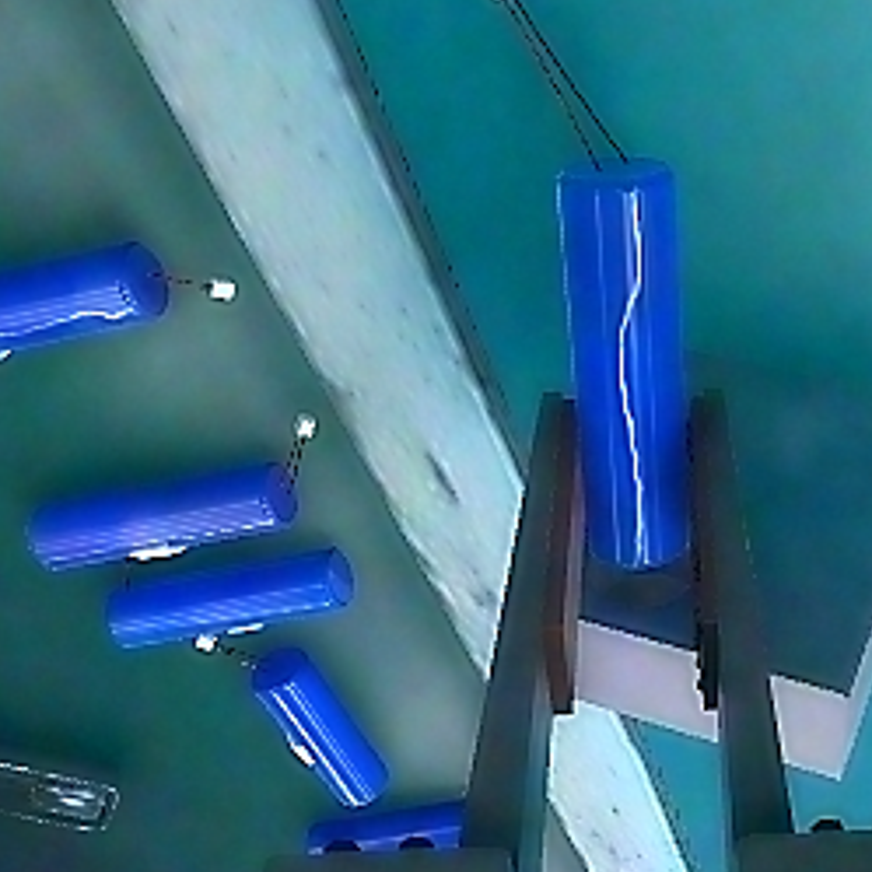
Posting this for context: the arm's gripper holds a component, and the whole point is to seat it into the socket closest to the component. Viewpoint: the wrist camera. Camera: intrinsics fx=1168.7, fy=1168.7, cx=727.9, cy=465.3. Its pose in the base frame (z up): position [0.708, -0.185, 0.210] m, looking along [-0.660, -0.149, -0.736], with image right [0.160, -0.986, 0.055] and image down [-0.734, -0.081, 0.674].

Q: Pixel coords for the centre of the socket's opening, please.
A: (644, 566)
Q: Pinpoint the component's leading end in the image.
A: (639, 545)
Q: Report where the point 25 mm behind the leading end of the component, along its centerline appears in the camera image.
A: (630, 418)
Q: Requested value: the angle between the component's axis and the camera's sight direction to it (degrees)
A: 60
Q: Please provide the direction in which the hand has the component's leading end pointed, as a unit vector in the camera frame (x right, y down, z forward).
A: [0.02, 0.89, 0.45]
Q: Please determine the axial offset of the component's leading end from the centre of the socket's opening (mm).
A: 5.1
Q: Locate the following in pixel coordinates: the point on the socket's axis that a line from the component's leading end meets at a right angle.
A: (642, 546)
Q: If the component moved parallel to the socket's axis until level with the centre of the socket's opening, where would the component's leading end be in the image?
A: (641, 565)
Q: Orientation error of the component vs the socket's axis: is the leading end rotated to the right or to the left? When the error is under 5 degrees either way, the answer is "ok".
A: ok
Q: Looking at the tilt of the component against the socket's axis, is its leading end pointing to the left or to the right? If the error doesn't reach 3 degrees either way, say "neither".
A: neither
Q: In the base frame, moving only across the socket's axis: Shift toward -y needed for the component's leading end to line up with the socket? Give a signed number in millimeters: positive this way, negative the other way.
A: 0.5
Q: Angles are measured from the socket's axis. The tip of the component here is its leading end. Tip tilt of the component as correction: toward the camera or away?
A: As correction, the tip should be tilted 16° away from the camera.
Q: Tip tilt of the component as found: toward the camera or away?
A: As found, the tip is tilted 16° toward the camera.
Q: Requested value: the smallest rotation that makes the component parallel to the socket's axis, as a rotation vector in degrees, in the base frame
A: [3, -16, 0]
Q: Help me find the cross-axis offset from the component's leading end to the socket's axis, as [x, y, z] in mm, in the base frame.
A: [0.1, -0.5, 0.3]
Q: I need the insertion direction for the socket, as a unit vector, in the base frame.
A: [-0.98, -0.18, 0.00]
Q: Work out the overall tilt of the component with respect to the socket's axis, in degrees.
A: 16
